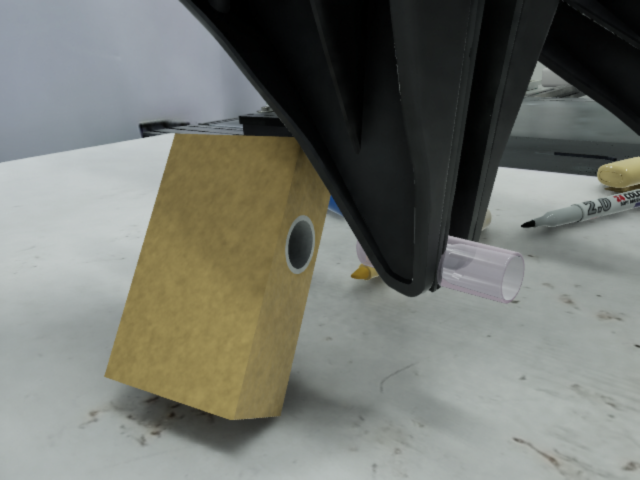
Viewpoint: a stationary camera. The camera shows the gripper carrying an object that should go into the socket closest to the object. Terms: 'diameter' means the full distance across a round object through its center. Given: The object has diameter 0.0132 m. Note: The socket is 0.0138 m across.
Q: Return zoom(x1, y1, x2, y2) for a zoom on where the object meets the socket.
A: zoom(240, 70, 570, 400)
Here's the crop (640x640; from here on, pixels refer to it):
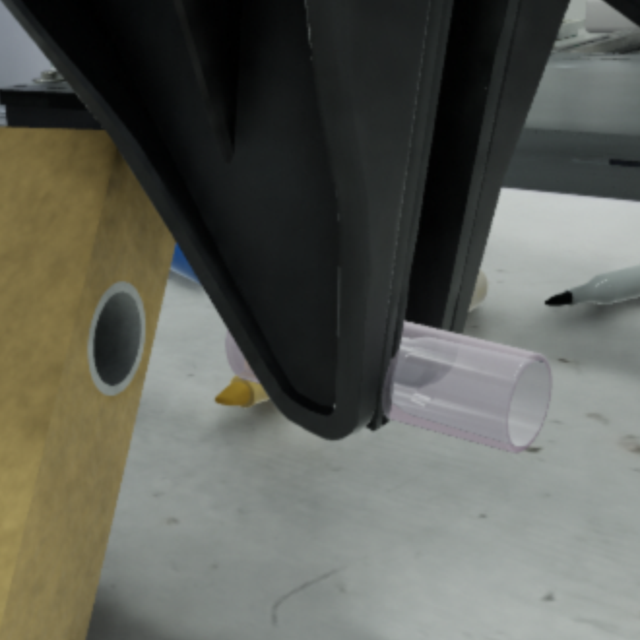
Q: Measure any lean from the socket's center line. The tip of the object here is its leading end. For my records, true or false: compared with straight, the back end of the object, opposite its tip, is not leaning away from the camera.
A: True
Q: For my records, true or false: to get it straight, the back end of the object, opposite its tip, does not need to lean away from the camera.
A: False
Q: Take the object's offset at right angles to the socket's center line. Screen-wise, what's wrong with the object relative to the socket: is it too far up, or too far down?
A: It's too far up on the screen.
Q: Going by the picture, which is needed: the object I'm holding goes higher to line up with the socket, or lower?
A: lower
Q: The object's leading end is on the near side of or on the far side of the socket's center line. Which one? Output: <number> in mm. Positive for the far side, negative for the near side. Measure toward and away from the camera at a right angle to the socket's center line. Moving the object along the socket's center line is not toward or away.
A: 4
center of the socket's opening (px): [118, 338]
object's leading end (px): [255, 333]
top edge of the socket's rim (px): [124, 291]
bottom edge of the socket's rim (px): [111, 385]
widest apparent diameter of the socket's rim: 95 px
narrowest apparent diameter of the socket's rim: 46 px
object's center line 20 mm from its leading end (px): [377, 365]
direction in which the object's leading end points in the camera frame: [-0.70, -0.20, 0.68]
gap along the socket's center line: 20 mm
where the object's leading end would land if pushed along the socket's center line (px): [132, 318]
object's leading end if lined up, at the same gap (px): [242, 356]
